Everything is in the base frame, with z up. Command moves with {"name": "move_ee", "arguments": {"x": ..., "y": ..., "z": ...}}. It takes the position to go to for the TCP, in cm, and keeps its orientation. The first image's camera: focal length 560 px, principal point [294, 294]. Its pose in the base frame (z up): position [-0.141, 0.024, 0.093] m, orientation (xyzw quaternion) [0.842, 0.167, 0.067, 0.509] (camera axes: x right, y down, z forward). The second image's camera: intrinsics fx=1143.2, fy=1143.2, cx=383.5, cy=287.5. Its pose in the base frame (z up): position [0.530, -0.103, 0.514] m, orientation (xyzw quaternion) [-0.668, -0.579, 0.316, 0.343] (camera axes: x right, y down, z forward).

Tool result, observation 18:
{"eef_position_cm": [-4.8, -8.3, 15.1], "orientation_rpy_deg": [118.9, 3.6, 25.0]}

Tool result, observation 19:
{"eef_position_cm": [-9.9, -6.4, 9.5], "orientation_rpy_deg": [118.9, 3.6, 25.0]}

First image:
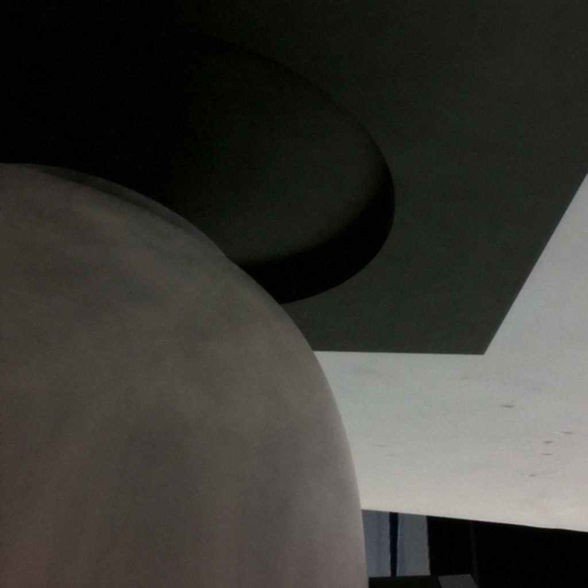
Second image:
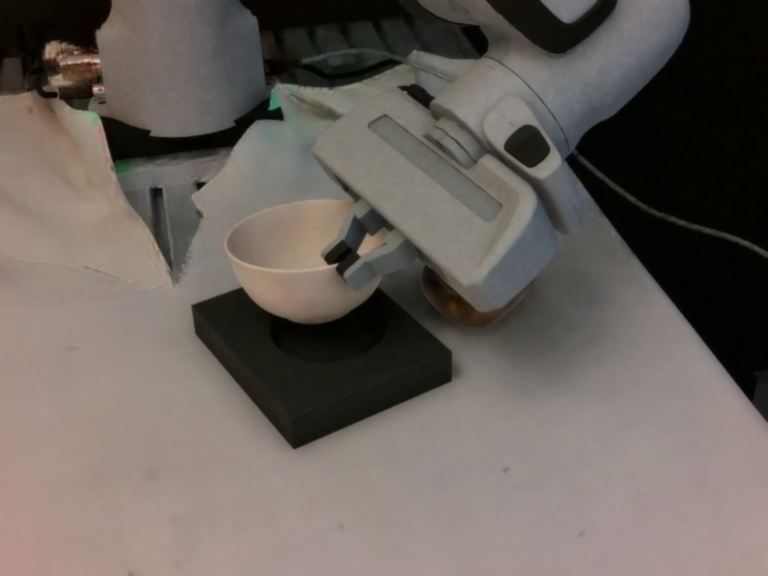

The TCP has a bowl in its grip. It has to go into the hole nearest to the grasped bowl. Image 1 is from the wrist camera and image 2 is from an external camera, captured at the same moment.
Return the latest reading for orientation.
[118.9, 3.6, 25.0]
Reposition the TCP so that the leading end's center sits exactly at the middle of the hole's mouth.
{"name": "move_ee", "arguments": {"x": -8.7, "y": -5.8, "z": 8.4}}
